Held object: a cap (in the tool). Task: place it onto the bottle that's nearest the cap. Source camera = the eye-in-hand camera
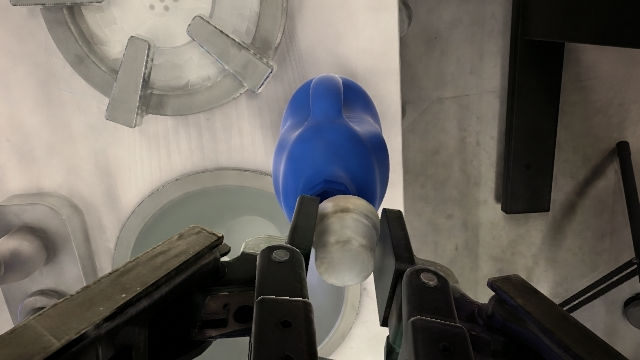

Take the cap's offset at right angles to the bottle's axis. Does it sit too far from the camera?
Yes.
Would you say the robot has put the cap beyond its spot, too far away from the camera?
Yes
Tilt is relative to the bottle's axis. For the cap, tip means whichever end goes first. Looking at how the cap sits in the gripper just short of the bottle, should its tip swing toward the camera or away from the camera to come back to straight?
Its tip should swing 9° away from the camera.
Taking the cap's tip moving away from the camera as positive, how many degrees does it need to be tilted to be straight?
9°
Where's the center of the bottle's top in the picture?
(329, 211)
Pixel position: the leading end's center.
(345, 223)
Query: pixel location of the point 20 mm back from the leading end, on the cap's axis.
(344, 257)
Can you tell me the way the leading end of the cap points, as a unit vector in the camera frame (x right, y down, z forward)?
[0.07, -0.47, 0.88]
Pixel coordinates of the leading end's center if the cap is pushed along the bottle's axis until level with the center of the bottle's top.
(345, 219)
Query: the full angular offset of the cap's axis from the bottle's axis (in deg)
9°
